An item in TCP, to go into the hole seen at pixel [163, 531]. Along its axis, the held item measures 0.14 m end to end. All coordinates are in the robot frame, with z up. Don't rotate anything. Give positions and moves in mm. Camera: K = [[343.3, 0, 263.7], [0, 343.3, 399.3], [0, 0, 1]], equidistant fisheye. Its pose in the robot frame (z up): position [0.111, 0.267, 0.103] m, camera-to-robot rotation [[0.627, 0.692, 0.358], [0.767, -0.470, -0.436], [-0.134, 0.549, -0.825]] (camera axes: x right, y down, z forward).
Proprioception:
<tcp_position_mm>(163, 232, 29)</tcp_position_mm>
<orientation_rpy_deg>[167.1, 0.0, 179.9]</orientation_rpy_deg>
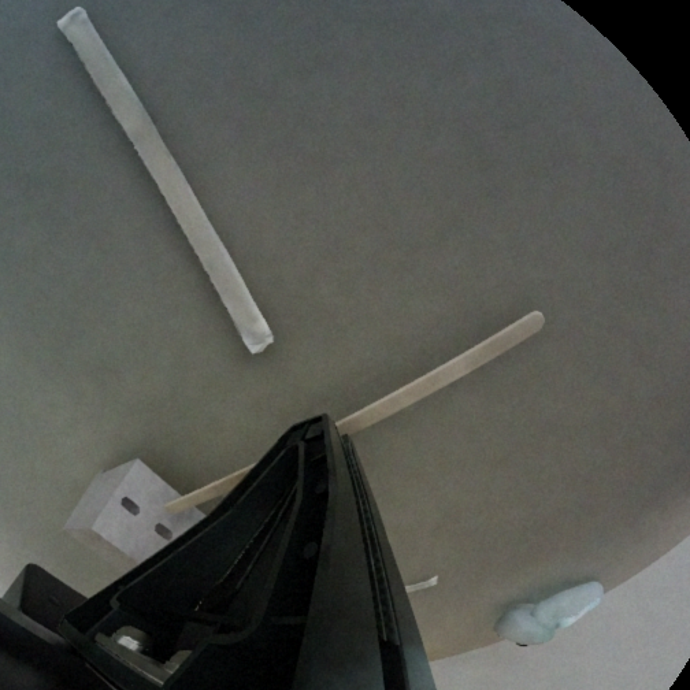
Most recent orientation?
[167.1, 0.0, 179.9]
